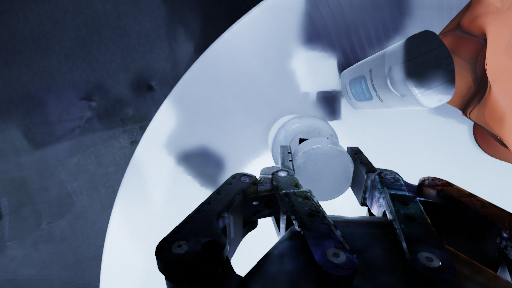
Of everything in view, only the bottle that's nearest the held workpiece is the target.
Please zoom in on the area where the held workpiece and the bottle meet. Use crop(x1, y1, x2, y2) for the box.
crop(260, 90, 380, 210)
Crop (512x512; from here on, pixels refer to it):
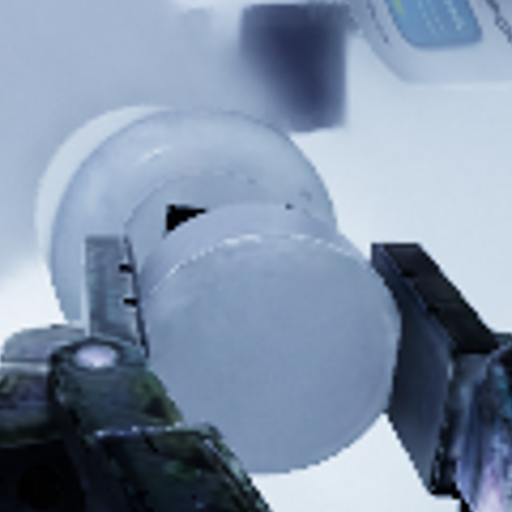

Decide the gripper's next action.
Swing the held workpiece's back end 3.3° right and 15.1° up in the image, pivoting on its leading end. Shift the held workpiece 4.0 mm up in the image. Then slide it straight on.
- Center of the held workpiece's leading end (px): (245, 311)
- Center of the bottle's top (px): (221, 271)
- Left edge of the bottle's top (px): (126, 271)
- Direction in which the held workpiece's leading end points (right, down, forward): [0.06, -0.37, 0.93]

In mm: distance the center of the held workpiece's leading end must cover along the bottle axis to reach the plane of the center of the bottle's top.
Unclear from this far: probably 9 to 29 mm. A closer look would settle it.
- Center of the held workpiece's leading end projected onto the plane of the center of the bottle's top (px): (225, 295)
